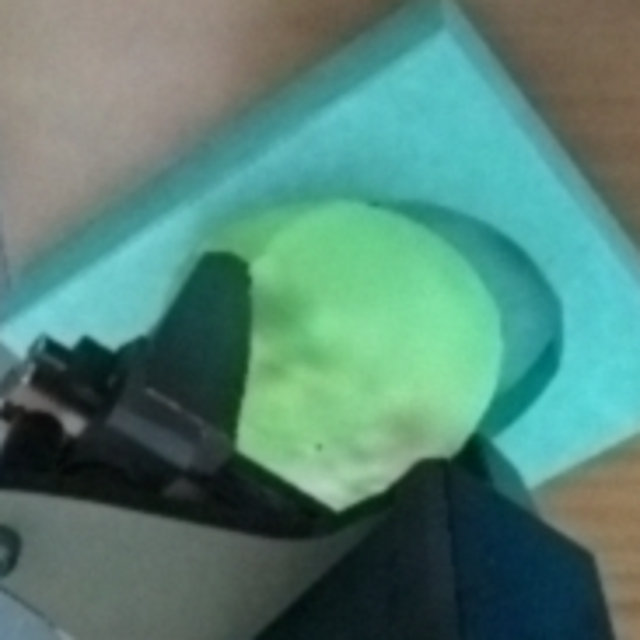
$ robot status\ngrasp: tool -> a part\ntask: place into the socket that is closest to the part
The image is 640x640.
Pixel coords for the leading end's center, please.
[328, 344]
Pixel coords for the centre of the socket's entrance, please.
[393, 349]
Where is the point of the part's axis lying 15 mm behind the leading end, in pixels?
[322, 396]
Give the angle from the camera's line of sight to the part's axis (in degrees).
38.0
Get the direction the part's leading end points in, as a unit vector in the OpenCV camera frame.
[-0.02, -0.51, 0.86]
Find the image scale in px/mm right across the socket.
5.1
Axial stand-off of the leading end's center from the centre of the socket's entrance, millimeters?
7.2 mm
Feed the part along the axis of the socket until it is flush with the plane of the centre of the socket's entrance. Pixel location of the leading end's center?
[330, 320]
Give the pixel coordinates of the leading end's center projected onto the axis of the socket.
[393, 372]
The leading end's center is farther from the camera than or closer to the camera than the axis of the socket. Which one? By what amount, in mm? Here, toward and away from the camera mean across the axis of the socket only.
6.3 mm closer
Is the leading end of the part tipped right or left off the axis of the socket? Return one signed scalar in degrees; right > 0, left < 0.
1.2
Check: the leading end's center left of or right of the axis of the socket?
Left
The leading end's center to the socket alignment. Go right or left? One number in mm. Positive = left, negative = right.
-12.5
